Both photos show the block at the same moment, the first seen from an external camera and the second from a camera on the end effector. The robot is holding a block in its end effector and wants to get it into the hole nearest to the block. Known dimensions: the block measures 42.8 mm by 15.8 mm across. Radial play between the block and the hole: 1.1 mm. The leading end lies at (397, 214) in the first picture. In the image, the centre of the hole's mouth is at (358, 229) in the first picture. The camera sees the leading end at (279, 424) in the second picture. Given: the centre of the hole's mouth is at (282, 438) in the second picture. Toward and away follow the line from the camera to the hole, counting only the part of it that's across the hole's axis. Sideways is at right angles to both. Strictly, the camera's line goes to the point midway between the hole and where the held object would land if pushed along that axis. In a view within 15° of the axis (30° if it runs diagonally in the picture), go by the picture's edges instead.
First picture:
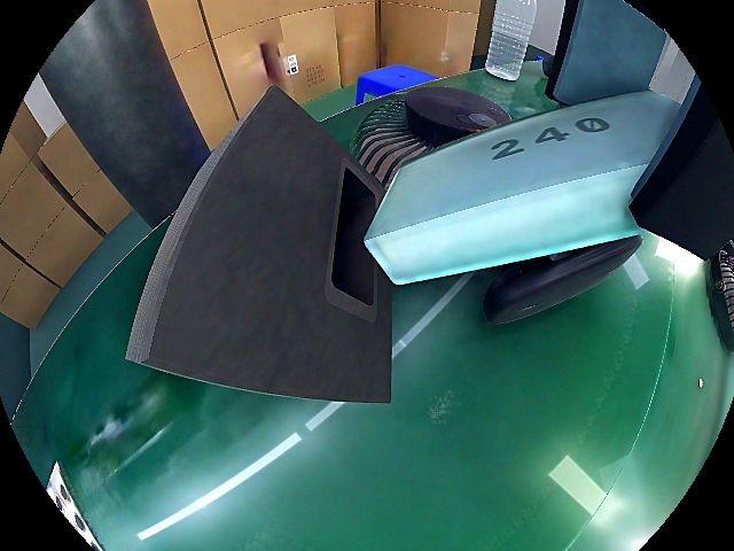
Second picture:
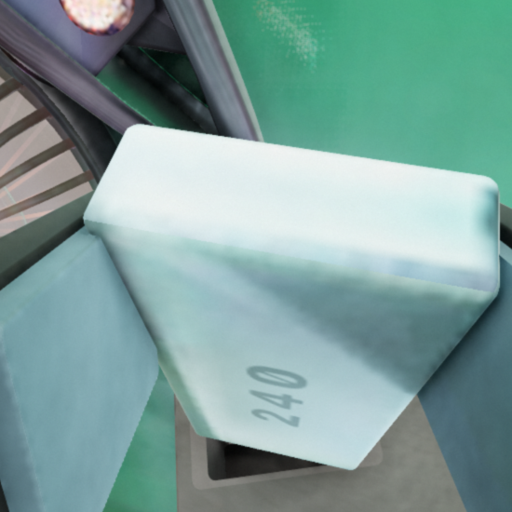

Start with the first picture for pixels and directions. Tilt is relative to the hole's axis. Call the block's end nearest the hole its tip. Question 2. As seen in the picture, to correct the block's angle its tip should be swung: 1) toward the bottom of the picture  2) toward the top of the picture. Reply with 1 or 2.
1
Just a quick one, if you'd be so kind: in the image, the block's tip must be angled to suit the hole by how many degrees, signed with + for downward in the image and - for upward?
+3°
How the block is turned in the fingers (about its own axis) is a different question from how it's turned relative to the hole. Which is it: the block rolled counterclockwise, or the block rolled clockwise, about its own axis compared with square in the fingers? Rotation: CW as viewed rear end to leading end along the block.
clockwise
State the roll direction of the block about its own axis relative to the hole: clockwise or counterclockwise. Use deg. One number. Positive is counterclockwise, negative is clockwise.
-19
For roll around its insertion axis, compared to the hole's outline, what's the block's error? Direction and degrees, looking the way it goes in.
Clockwise 19°
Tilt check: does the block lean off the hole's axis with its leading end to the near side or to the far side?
far side
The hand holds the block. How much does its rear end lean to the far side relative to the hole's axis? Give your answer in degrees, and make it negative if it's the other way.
-4
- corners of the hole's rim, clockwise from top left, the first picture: (345, 165), (375, 195), (373, 307), (330, 285)
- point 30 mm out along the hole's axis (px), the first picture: (448, 192)
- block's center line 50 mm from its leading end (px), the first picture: (575, 160)
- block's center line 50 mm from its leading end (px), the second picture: (283, 348)
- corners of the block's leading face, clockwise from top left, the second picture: (210, 380), (363, 413), (355, 472), (194, 435)
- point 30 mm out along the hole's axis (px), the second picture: (274, 407)
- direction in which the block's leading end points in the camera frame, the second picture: [0.02, 0.48, 0.88]
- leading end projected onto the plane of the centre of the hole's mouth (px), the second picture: (283, 437)
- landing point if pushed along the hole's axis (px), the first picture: (358, 230)
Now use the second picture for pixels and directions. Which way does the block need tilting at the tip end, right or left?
Right
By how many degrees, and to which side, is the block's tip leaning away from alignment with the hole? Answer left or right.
5 degrees, left
